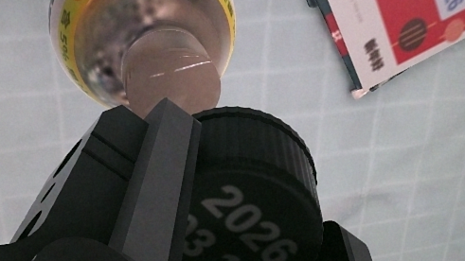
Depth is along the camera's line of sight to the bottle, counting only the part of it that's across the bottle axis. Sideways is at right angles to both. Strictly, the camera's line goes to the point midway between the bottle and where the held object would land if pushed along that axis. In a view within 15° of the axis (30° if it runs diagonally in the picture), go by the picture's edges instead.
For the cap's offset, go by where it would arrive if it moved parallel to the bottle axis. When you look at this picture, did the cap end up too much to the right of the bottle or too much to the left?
right

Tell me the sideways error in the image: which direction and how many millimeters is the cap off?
Right, 3.5 mm

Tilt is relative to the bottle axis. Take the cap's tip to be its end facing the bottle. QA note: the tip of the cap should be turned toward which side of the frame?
Left

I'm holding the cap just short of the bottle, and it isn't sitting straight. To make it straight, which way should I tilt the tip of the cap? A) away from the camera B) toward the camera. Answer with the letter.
B

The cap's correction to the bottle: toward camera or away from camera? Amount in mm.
Away from camera, 2.2 mm.

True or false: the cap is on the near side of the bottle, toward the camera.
True

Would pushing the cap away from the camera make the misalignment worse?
No
